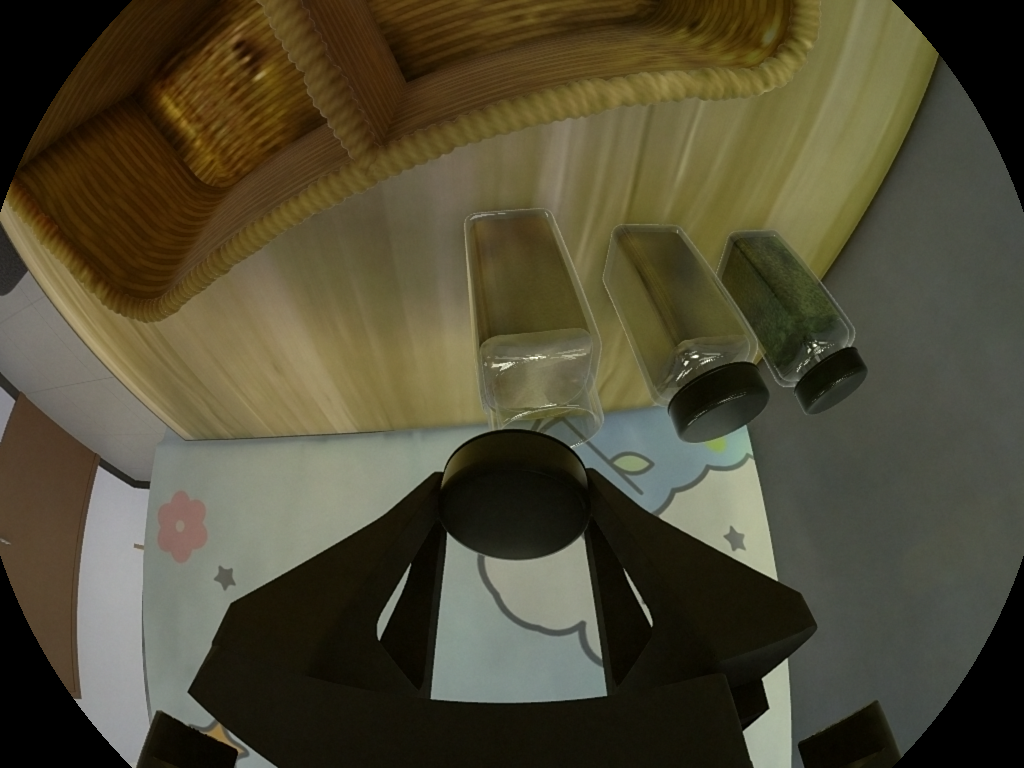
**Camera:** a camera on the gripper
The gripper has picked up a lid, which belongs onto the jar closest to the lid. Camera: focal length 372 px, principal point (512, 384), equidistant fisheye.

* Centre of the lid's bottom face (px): (515, 486)
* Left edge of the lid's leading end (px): (445, 491)
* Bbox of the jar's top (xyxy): [490, 404, 604, 457]
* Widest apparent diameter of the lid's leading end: 145 px
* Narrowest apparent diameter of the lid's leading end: 103 px
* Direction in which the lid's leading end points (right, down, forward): [0.04, -0.48, 0.87]
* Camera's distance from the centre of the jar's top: 12.0 cm
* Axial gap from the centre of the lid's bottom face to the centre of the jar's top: 16.1 mm
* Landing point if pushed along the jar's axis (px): (508, 438)
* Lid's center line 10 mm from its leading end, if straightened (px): (520, 518)
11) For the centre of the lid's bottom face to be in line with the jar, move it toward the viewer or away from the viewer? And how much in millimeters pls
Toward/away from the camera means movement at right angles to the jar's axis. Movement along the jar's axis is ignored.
Away, 2.3 mm
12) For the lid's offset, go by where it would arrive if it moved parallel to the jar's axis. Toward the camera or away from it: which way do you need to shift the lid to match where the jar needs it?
Away
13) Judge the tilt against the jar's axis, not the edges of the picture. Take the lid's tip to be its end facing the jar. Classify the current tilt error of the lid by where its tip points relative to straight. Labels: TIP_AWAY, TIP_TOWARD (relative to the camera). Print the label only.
TIP_AWAY
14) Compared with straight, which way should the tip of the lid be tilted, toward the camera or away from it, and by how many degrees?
Toward the camera, 29°
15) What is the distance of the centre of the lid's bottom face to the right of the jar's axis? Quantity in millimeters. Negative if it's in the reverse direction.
-13.0
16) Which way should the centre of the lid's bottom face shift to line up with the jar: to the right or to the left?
Right
